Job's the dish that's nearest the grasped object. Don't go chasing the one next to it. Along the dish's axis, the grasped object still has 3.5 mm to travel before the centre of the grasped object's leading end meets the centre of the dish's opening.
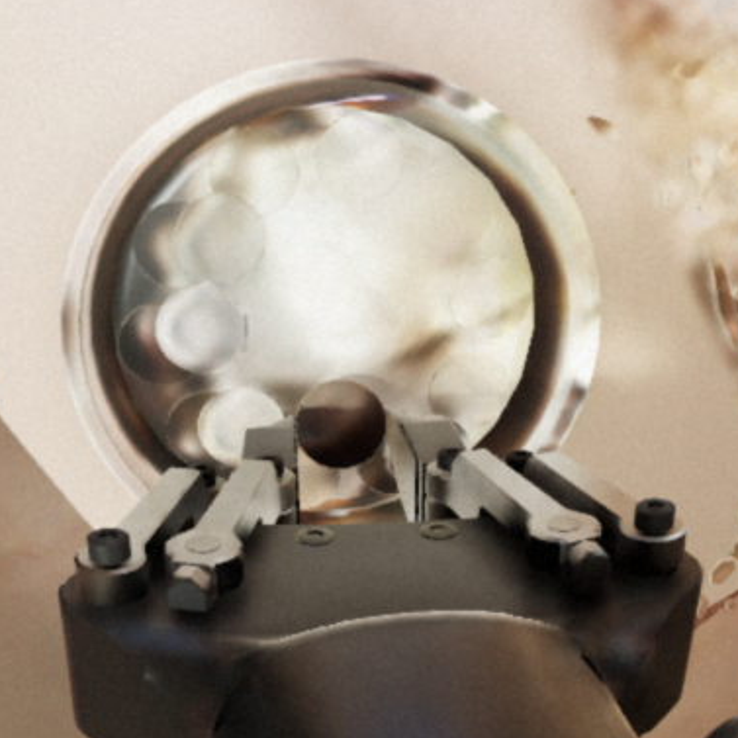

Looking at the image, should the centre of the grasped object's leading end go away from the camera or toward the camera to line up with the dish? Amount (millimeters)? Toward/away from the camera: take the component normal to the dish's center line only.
toward, 23 mm
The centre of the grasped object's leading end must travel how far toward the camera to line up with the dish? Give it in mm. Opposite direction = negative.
23
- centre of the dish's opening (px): (337, 338)
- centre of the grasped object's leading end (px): (340, 423)
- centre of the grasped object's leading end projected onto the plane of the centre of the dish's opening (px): (339, 419)
